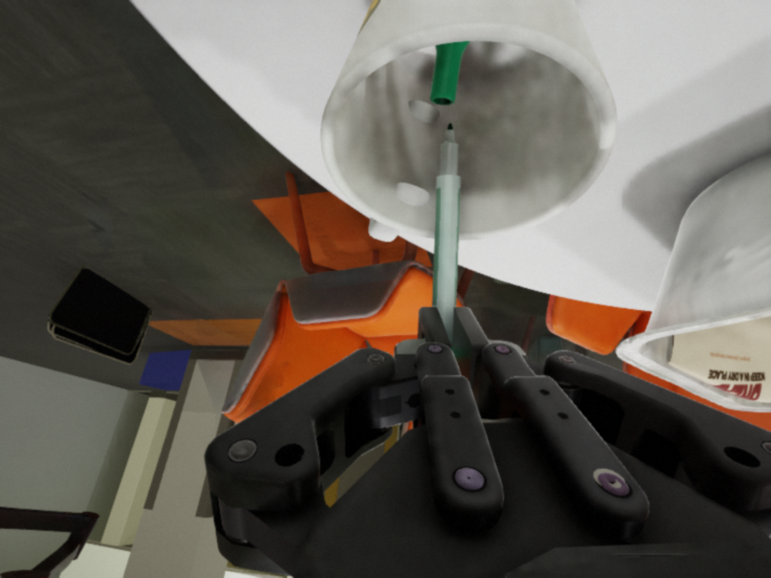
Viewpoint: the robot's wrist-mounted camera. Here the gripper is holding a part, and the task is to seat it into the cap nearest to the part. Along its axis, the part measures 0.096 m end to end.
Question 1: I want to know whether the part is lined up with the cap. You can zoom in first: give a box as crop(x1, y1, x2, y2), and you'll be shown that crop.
crop(380, 40, 530, 190)
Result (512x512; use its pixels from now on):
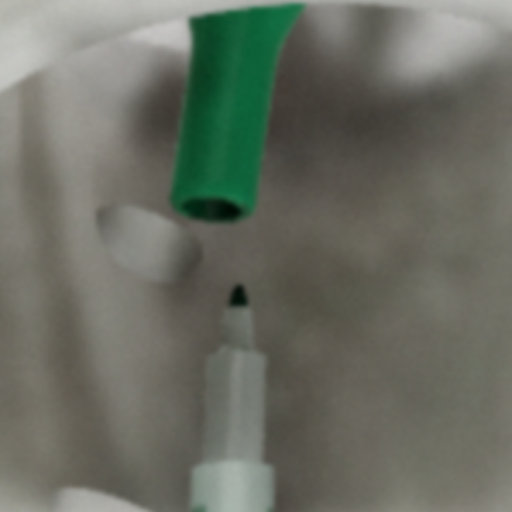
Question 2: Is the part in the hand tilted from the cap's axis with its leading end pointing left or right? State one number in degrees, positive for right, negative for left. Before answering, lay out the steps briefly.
Leading end at x=238, y=284
20 mm back along its center line: x=233, y=456
If it were straight, that would be at x=214, y=456
The difference has a component of 18.7 px right
At about 8.37 px/mm, that's 18.7 / 8.37 = 2.2 mm
Its rear end leans asin(2.2 / 20) = 6° that way, so its leading end points left
Final answer: -6
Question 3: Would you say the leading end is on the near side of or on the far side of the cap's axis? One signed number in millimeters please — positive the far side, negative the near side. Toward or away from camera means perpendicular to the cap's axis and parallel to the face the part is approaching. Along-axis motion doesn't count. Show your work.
Leading end at x=238, y=284, cap at x=211, y=209
Gap along the axis ≈ 8.2 mm
Pushed straight in, it lands at x=249, y=212
Its miss has a component of 0.3 px to the near side
Scale that way ≈ 2.92 px/mm
Offset = 0.3 / 2.92 = 0.1 mm
Final answer: -0.1
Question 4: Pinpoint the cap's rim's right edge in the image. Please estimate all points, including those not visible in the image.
x=242, y=212
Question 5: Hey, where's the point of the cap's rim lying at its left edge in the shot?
x=181, y=205
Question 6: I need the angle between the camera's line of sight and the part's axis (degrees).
73 degrees
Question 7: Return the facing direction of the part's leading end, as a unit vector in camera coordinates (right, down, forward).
[0.02, -1.00, -0.09]
